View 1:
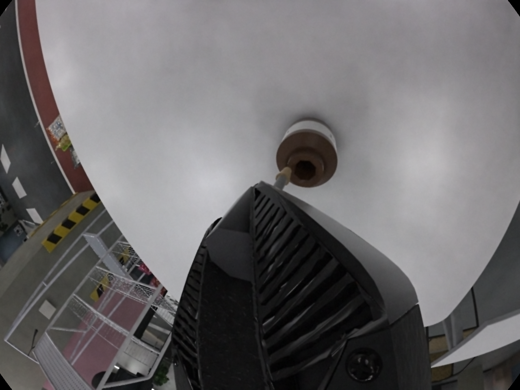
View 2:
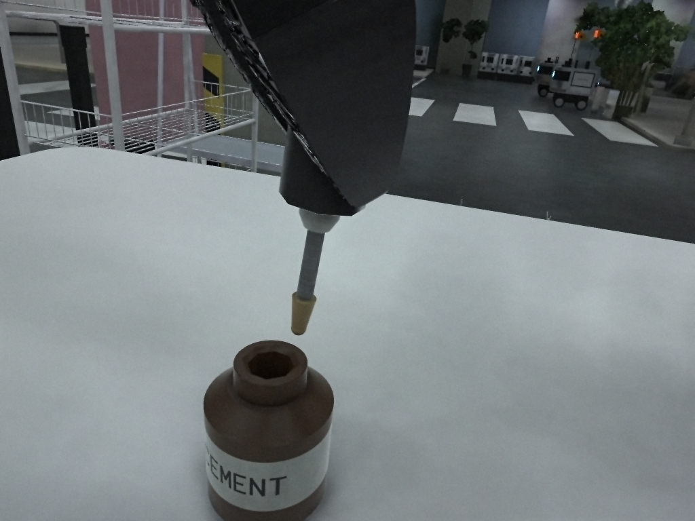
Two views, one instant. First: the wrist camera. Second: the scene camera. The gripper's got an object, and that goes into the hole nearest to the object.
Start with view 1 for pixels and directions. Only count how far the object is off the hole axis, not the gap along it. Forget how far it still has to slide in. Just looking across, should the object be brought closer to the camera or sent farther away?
farther away

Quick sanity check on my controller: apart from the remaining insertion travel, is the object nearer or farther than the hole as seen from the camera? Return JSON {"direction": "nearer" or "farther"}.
{"direction": "nearer"}

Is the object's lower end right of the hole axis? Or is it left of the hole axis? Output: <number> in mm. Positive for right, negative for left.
-10

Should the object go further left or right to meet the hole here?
right

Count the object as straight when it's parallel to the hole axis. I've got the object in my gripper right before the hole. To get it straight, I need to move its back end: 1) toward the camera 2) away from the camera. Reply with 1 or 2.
2

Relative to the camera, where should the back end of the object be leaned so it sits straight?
Away from the camera
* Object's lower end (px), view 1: [288, 169]
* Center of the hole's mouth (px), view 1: [304, 171]
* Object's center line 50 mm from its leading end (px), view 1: [258, 221]
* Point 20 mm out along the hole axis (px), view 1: [301, 190]
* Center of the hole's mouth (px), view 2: [271, 360]
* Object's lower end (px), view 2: [297, 334]
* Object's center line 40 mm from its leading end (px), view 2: [319, 212]
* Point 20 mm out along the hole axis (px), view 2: [272, 303]
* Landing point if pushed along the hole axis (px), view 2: [296, 349]
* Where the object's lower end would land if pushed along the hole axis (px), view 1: [289, 165]

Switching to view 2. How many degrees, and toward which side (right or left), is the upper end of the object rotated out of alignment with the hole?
6° to the right

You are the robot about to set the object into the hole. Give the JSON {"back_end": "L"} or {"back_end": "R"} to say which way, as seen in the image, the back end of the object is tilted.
{"back_end": "R"}
